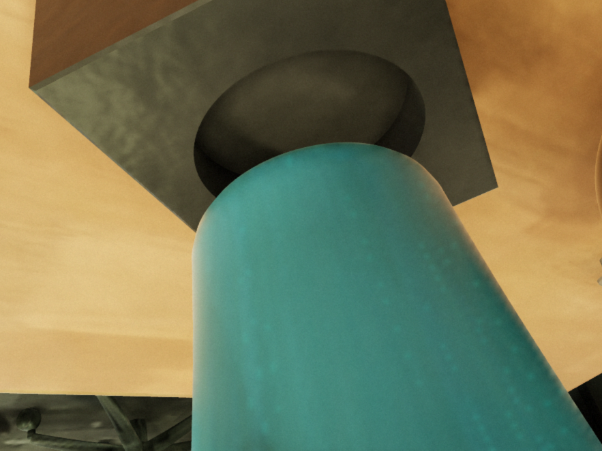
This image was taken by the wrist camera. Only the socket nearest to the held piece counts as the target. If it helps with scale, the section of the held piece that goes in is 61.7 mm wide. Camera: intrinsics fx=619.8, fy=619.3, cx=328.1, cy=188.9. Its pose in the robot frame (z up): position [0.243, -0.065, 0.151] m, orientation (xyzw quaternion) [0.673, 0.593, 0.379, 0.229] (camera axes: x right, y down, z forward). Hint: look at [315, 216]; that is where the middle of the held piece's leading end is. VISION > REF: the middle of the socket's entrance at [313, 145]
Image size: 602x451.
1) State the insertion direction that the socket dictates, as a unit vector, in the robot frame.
[0.00, 0.00, -1.00]
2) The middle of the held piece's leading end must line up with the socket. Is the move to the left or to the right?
Right
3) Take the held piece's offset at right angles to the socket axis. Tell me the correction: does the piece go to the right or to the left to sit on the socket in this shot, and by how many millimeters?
To the right, 4.6 millimeters
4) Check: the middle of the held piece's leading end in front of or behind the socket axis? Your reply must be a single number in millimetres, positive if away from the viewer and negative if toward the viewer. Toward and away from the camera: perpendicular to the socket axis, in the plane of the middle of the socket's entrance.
-4.1
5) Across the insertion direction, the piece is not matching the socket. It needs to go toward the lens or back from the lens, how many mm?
Back from the lens, 4.1 mm.
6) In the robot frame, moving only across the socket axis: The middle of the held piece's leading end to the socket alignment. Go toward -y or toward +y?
+y
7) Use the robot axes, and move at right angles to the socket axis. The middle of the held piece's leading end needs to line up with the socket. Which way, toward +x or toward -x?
+x
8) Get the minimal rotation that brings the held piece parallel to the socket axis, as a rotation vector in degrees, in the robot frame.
[0, 0, 0]
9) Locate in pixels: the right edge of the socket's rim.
[425, 111]
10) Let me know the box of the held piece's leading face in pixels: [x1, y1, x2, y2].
[203, 137, 422, 277]
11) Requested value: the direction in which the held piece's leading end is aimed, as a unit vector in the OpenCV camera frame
[-0.23, -0.76, 0.60]
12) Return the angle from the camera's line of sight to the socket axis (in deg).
48
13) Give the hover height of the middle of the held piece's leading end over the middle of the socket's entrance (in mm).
25.9
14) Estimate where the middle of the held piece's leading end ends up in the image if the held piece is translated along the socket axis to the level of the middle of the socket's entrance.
[293, 140]
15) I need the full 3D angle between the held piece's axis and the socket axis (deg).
0
